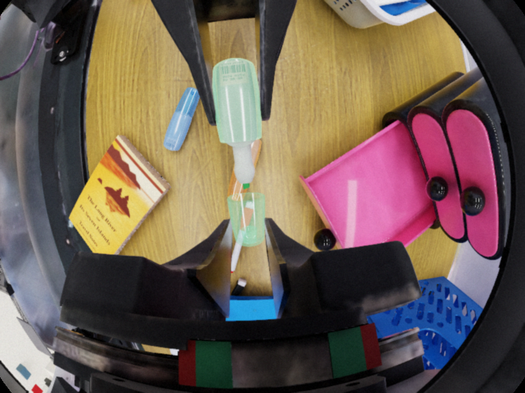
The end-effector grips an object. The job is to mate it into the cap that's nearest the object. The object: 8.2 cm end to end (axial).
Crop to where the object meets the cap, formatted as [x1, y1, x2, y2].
[180, 120, 280, 220]
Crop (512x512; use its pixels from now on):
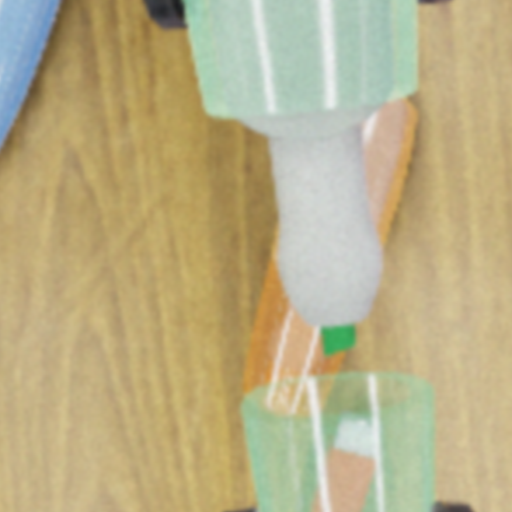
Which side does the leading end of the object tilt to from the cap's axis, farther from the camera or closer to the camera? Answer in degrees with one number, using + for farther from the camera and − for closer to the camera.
3
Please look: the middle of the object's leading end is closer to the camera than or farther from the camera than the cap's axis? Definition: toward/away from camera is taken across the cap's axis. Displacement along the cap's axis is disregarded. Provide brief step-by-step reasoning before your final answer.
Leading end at (340, 354), cap at (337, 395)
Gap along the axis ≈ 4.8 mm
Pushed straight in, it lands at (343, 388)
Its miss has a component of 6.4 px farther from the camera
Scale that way ≈ 3.18 px/mm
Offset = 6.4 / 3.18 = 2.0 mm
Final answer: farther
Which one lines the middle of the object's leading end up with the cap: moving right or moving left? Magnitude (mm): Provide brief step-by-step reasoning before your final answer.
Leading end at (340, 354), cap at (337, 395)
Gap along the axis ≈ 4.8 mm
Pushed straight in, it lands at (343, 388)
Its miss has a component of 6.3 px right
Scale that way ≈ 7.72 px/mm
Offset = 6.3 / 7.72 = 0.8 mm
Final answer: left, 0.8 mm
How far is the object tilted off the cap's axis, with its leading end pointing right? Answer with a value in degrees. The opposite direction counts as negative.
2
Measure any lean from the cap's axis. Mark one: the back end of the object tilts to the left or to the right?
left
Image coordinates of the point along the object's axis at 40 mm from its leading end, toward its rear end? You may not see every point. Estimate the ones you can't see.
(305, 44)
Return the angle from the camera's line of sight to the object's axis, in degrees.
64 degrees
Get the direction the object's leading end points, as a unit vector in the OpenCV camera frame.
[0.07, 0.88, 0.47]
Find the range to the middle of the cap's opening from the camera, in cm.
14.4 cm
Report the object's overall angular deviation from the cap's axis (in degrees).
4 degrees
